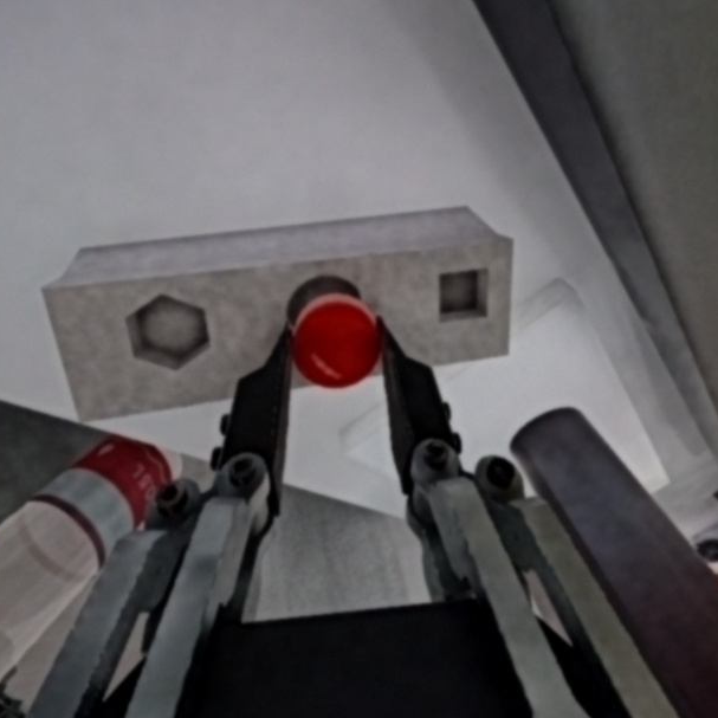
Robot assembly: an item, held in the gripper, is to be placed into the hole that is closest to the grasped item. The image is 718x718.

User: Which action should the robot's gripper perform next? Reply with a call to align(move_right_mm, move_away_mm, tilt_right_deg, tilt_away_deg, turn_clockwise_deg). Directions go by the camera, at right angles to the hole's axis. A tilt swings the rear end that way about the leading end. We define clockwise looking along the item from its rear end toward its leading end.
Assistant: align(-1.7, -3.0, 5, 2, 0)
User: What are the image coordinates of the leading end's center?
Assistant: [335, 331]
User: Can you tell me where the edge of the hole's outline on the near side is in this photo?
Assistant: [315, 276]
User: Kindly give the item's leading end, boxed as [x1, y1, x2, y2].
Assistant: [295, 293, 375, 367]
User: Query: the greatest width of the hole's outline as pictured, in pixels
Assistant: 80
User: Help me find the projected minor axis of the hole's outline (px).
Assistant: 73
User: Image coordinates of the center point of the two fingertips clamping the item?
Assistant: [335, 321]
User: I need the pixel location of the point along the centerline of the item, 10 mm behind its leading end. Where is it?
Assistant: [336, 342]
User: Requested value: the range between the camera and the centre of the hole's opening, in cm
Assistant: 16.5 cm
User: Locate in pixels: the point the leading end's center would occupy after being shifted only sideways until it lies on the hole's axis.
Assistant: [329, 325]
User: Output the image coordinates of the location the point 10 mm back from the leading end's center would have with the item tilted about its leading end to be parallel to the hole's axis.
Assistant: [339, 342]
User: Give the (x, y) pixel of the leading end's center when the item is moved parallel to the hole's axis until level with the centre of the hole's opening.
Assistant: [331, 318]
